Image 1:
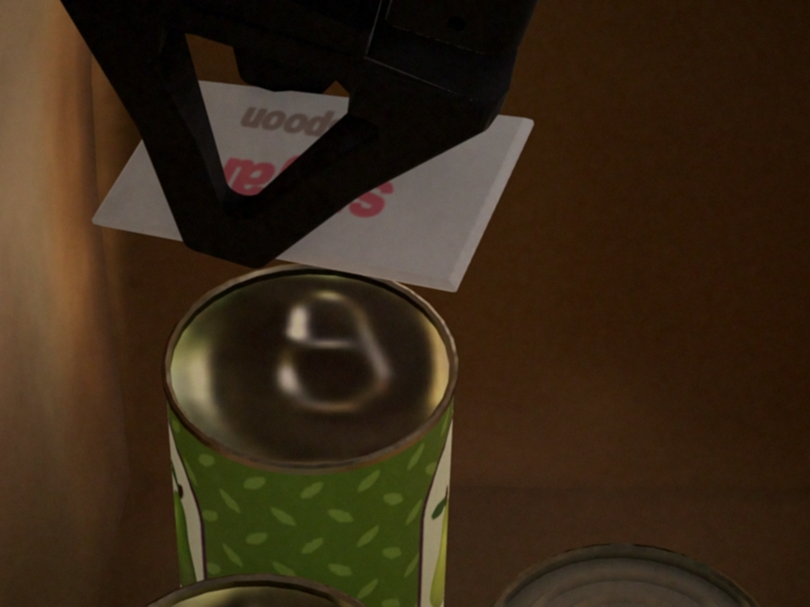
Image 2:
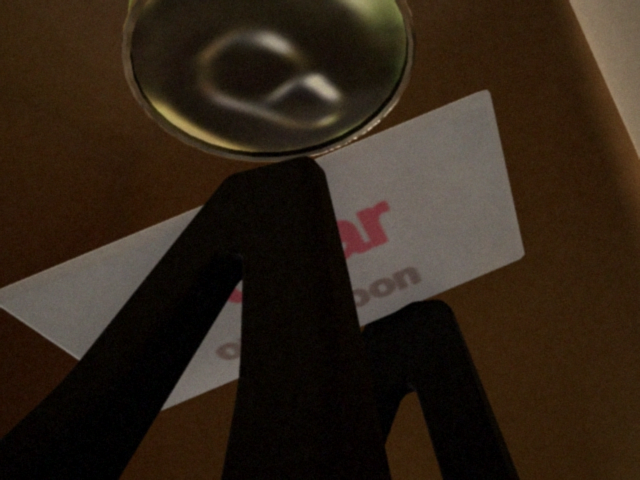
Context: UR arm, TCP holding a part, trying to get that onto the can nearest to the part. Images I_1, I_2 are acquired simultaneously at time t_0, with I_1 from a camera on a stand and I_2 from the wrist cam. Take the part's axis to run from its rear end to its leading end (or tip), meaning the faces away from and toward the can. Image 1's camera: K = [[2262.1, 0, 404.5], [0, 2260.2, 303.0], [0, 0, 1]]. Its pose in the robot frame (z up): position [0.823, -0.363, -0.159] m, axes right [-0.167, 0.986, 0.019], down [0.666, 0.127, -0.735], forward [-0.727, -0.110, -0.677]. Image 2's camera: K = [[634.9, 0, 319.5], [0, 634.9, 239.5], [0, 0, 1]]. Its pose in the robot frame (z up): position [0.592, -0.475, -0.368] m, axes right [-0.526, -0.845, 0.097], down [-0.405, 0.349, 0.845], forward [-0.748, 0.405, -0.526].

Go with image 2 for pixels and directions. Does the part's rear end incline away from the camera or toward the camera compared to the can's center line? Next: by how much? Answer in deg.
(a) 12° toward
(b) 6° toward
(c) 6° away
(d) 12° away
a
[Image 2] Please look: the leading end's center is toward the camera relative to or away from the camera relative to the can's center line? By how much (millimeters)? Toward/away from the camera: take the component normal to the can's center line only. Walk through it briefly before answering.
Image 2: leading end at [286, 265], can at [272, 71]
Image 1: leading end at [310, 184], can at [310, 360]
Let g be the gap along the axis, d the offset away from image 2's camera, and s the offset to the right in image 2
s ≈ -0.3 mm
In image 2 it looks 30.2 mm out along the axis: 0.68 g + 0.73 d = 30.2
In image 1 it looks 0.5 mm across the axis (right is positive): 0.69 d - 0.72 s = 0.5
Solving: g = 44.0 mm, d = 0.4 mm
Answer: Away, 0.4 mm
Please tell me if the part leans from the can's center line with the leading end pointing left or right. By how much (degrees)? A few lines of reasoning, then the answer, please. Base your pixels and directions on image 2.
Leading end at [286, 265]
10 mm back along its center line: [300, 313]
If it were straight, that would be at [291, 321]
The difference has a component of 10.1 px right
At about 6.61 px/mm, that's 10.1 / 6.61 = 1.5 mm
Its rear end leans asin(1.5 / 10) = 9° that way, so its leading end points left
Answer: Left, 9°
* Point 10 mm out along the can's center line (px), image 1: [309, 322]
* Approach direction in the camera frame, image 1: [-0.02, 0.74, 0.68]
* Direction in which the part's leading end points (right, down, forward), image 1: [0.23, 0.68, 0.69]
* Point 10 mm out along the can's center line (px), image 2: [275, 108]
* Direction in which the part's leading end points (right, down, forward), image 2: [-0.25, -0.70, 0.67]
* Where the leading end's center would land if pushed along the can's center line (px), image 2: [271, 72]
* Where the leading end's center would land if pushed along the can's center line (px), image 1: [312, 359]
